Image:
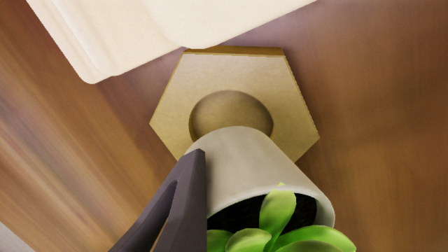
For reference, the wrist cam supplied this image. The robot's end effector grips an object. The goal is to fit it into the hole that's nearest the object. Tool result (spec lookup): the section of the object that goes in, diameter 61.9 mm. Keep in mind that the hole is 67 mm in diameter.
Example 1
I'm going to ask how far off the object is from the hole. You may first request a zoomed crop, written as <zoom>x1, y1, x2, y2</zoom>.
<zoom>140, 12, 380, 252</zoom>
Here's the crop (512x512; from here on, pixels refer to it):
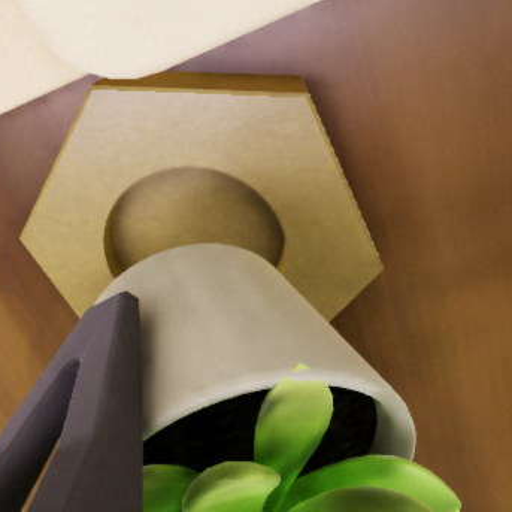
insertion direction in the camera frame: [0.15, -0.48, 0.86]
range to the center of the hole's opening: 17.4 cm
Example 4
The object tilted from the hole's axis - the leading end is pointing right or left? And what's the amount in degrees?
21.3° left
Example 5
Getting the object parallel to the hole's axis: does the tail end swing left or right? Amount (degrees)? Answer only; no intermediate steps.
21.3° left
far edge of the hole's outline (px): [176, 323]
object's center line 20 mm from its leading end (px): [208, 383]
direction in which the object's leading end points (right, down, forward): [-0.22, -0.51, 0.83]
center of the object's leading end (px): [189, 330]
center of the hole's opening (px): [192, 253]
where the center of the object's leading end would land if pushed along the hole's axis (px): [205, 252]
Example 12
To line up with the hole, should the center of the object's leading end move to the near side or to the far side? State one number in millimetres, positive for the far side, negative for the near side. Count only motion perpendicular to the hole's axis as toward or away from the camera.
1.7
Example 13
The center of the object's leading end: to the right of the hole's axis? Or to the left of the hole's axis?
right
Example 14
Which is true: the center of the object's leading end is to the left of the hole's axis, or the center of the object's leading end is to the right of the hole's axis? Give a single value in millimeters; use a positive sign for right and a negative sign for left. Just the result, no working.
4.7
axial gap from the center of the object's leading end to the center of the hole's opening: 44.3 mm
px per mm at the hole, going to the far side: 2.3
